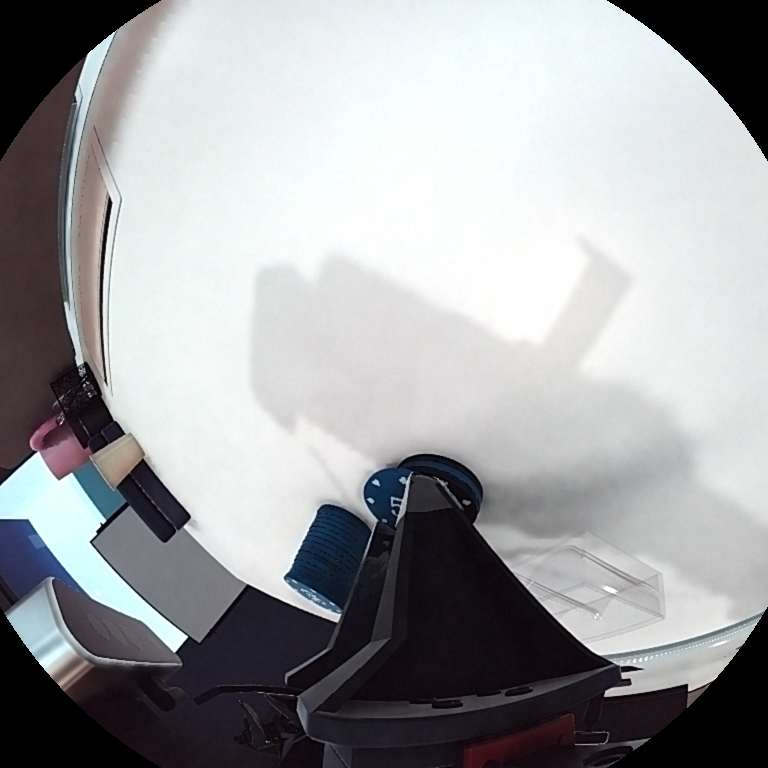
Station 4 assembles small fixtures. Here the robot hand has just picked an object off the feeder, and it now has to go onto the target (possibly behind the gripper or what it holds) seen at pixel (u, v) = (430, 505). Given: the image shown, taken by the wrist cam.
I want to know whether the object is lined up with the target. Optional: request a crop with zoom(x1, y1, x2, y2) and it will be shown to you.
zoom(300, 350, 530, 580)
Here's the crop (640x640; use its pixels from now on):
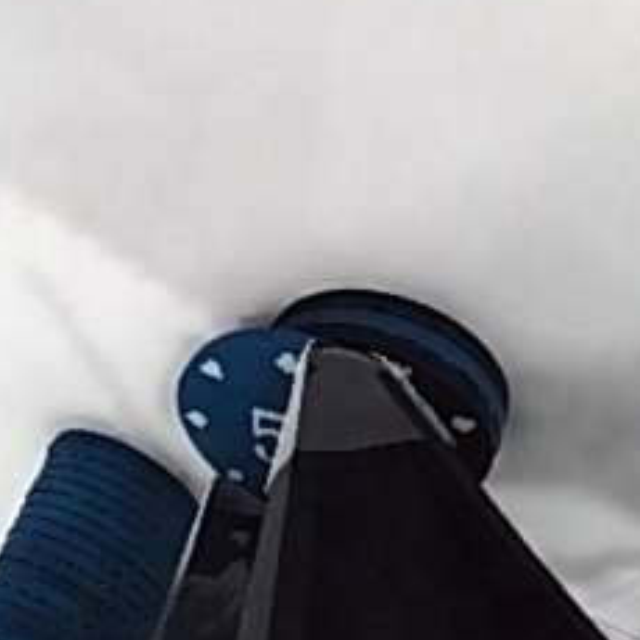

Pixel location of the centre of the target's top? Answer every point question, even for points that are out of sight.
(361, 432)

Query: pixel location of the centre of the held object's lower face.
(307, 430)

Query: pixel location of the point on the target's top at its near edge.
(400, 355)

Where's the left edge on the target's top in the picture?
(240, 379)

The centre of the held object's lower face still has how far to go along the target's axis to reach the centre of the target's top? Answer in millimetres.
3.9 mm

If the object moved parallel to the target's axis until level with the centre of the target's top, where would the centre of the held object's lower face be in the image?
(317, 409)

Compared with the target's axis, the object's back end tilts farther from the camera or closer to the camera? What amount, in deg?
3 deg closer

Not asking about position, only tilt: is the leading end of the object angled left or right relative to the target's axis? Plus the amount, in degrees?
1 deg right

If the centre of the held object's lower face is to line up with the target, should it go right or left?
right
